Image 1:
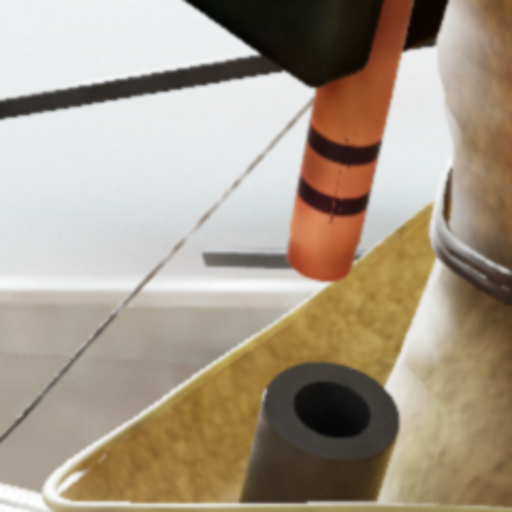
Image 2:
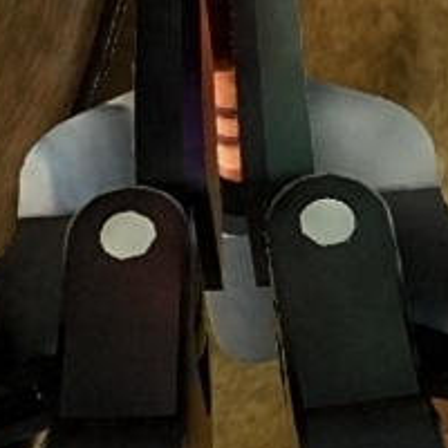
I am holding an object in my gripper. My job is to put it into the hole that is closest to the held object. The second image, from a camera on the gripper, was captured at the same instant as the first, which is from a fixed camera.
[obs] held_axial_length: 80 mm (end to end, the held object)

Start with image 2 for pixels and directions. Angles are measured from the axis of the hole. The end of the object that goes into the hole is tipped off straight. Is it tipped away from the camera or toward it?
away
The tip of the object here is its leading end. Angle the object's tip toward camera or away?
toward
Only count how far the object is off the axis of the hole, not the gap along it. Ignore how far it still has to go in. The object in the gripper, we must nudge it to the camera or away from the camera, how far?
Away from the camera, 6.5 mm.
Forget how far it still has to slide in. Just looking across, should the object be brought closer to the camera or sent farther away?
farther away
